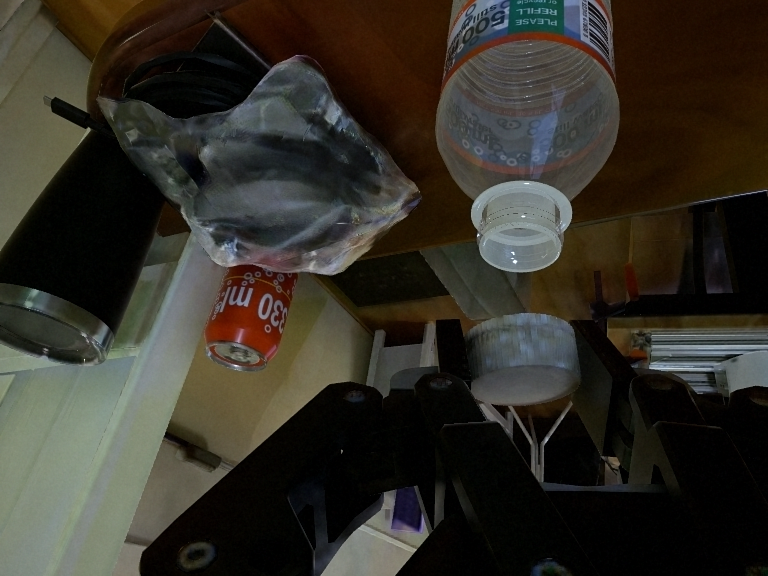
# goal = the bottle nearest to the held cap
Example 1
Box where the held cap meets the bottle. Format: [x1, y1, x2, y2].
[340, 190, 590, 440]
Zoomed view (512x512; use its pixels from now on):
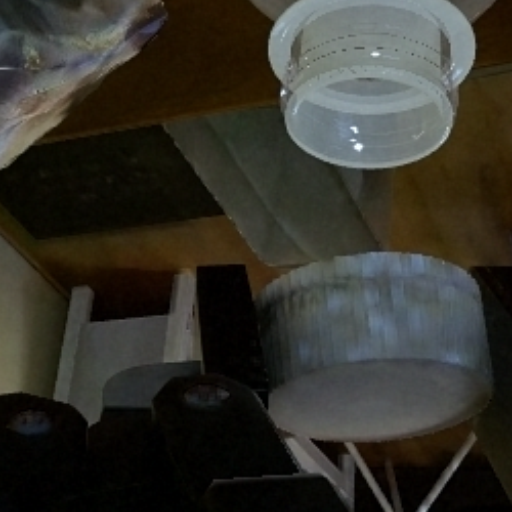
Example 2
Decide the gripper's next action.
Tilt the held cap's back end 9 degrees to the left, pivoting on its leading end. Move the held cap 4.0 mm further from the camera. Then guide it straight on.
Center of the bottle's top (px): [367, 124]
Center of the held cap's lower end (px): [363, 303]
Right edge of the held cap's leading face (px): [478, 294]
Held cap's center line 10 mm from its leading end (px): [372, 371]
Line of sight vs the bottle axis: 54 degrees
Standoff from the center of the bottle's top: 33.0 mm
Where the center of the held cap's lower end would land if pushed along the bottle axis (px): [370, 108]
